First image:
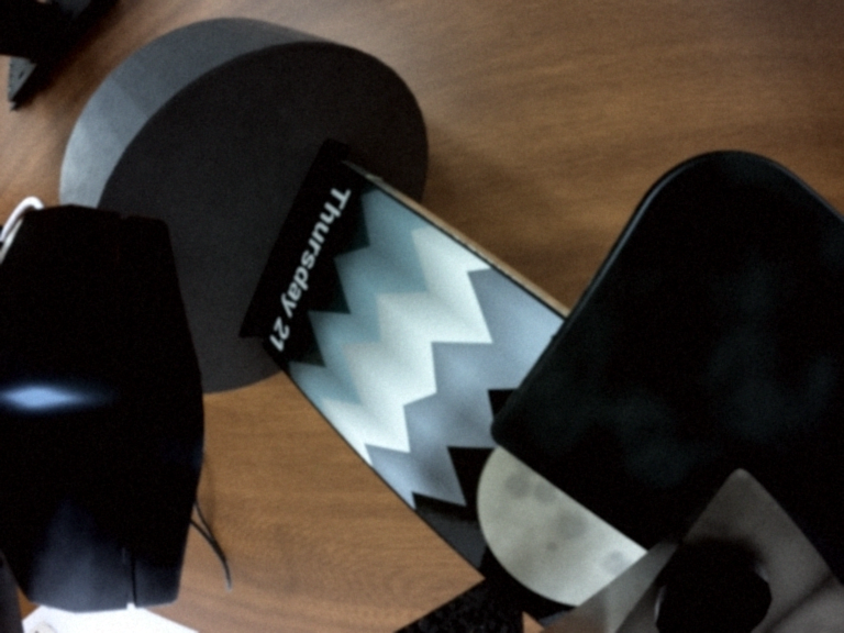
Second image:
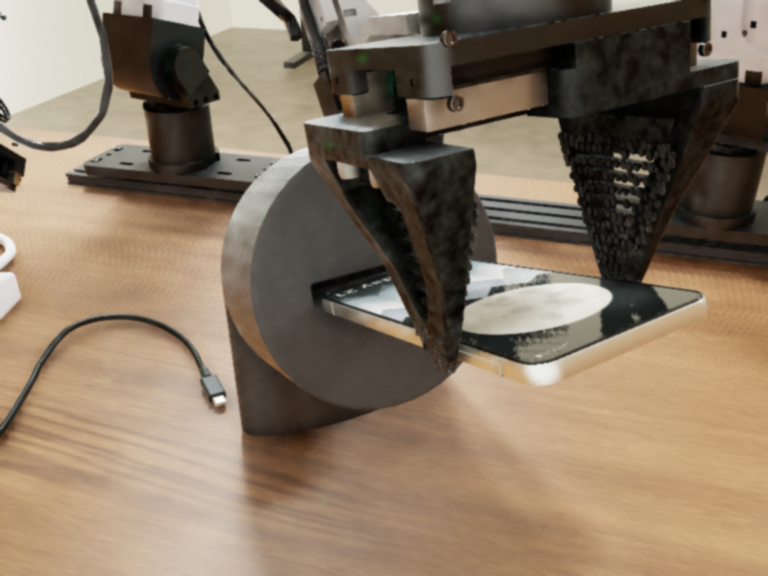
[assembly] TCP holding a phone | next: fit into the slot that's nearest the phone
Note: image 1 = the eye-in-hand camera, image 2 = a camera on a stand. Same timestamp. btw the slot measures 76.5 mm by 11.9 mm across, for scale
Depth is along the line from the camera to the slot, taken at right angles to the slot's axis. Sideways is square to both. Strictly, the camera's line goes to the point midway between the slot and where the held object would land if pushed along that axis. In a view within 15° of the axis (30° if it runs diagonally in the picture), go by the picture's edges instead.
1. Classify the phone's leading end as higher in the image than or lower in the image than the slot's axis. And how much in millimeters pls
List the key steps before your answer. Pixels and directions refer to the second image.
Leading end at x=384, y=281, slot at x=383, y=276
Gap along the axis ≈ 1.6 mm
Pushed straight in, it lands at x=382, y=281
Its miss has a component of 4.5 px down in the image
Scale that way ≈ 2.03 px/mm
Offset = 4.5 / 2.03 = 2.2 mm
Final answer: 2.2 mm lower
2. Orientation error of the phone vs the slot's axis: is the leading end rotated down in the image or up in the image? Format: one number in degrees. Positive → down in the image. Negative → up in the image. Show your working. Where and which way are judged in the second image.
Leading end at x=384, y=281
50 mm back along its center line: x=435, y=293
If it were straight, that would be at x=434, y=295
The difference has a component of 2.4 px up in the image
At about 2.32 px/mm, that's 2.4 / 2.32 = 1.0 mm
Its back end leans asin(1.0 / 50) = 1° that way, so its leading end points down in the image
Final answer: 1
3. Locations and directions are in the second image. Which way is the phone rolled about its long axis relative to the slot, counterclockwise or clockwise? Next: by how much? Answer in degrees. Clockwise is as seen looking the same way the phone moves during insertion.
2° counterclockwise
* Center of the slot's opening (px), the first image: x=288, y=247
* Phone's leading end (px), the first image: x=293, y=252
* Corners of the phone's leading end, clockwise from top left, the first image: x=324, y=161, x=340, y=165, x=271, y=328, x=255, y=330
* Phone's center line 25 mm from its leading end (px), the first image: x=338, y=294
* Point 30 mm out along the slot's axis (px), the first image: x=343, y=299
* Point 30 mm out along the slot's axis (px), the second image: x=412, y=284
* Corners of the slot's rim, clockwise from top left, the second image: x=309, y=284, x=448, y=247, x=451, y=270, x=314, y=308
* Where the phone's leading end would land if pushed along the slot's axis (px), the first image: x=291, y=250
